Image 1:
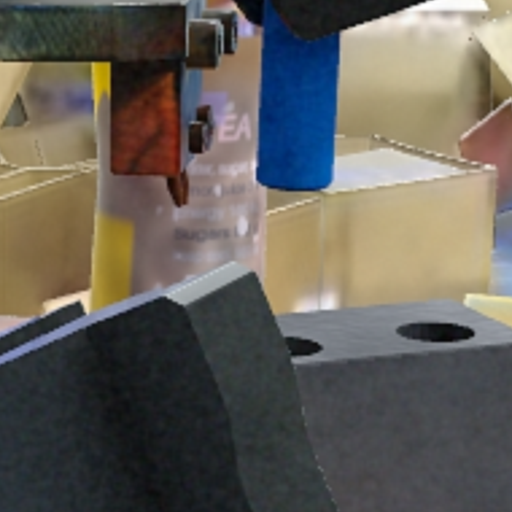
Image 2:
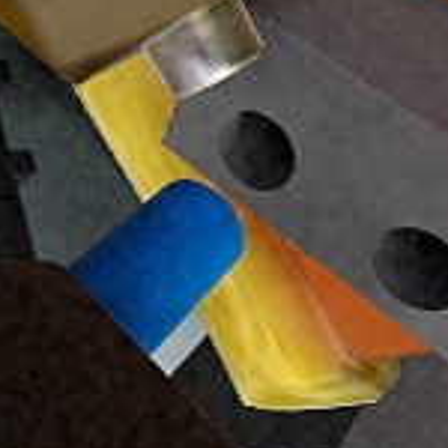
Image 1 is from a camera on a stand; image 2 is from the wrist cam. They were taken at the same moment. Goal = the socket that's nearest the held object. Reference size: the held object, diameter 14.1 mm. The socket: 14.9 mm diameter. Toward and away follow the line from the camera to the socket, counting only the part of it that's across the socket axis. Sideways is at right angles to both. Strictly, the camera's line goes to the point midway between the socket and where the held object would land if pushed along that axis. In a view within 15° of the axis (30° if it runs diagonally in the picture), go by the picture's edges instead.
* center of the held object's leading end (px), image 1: (294, 184)
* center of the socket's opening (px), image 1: (281, 346)
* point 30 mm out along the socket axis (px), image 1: (286, 186)
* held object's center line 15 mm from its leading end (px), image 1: (298, 104)
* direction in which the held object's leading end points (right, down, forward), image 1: [-0.03, 0.96, 0.26]
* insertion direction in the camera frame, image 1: [-0.01, 0.97, 0.26]
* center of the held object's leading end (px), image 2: (202, 222)
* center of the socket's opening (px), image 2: (255, 151)
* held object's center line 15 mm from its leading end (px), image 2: (138, 282)
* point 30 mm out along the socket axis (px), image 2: (153, 238)
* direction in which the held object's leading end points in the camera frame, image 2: [0.56, -0.37, 0.74]
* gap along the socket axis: 0.0286 m
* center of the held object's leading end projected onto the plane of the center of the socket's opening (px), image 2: (295, 138)
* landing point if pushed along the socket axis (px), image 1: (289, 335)
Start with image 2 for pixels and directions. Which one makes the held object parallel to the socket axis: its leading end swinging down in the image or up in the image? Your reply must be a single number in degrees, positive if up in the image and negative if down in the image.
-1
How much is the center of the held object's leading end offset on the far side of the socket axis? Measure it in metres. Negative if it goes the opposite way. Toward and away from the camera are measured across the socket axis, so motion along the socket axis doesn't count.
-0.0081
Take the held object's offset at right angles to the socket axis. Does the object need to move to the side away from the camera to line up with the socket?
Yes
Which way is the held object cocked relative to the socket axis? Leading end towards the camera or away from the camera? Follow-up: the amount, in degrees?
0 degrees
